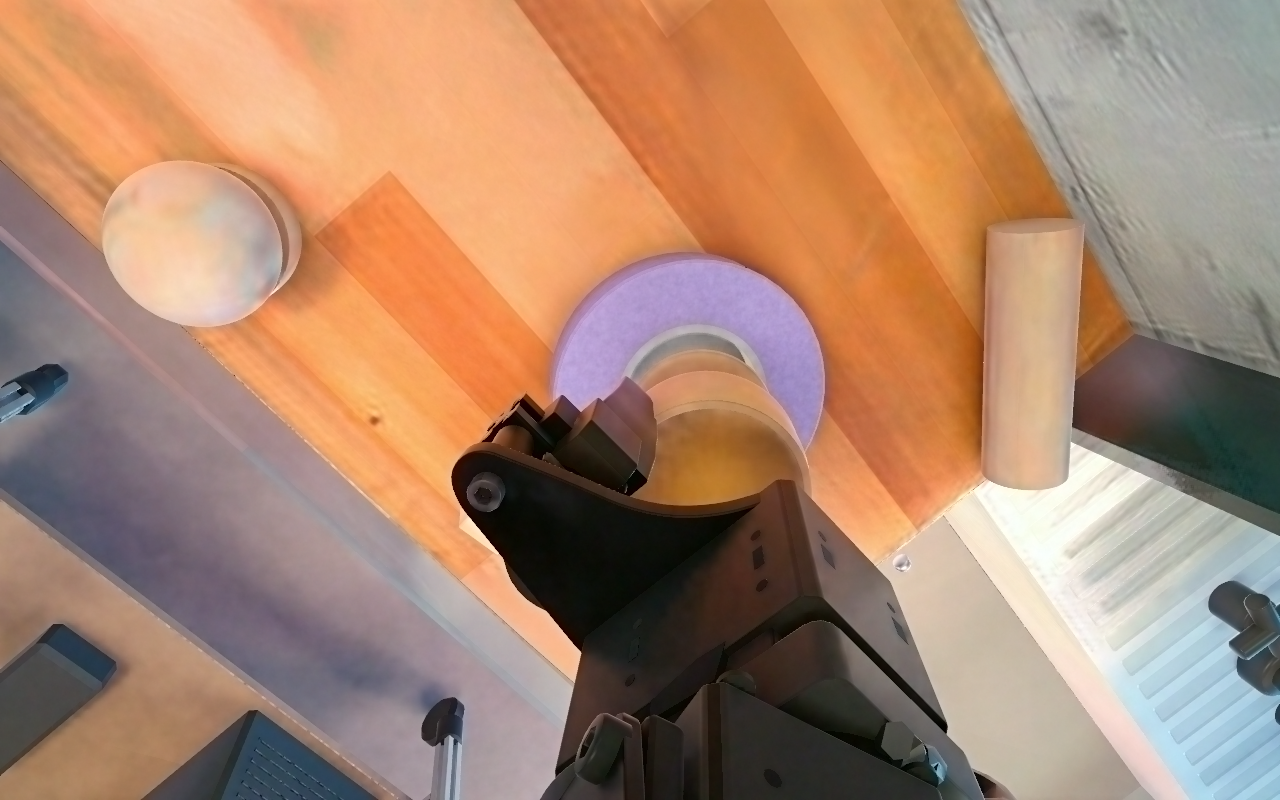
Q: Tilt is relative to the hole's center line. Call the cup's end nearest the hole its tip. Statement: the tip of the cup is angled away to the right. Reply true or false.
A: true

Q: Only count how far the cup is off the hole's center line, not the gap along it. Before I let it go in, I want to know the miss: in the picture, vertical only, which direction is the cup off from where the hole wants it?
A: Up

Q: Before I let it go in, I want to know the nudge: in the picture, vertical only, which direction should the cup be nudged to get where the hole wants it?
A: Down

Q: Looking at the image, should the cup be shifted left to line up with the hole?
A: No

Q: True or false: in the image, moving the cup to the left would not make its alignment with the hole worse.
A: False
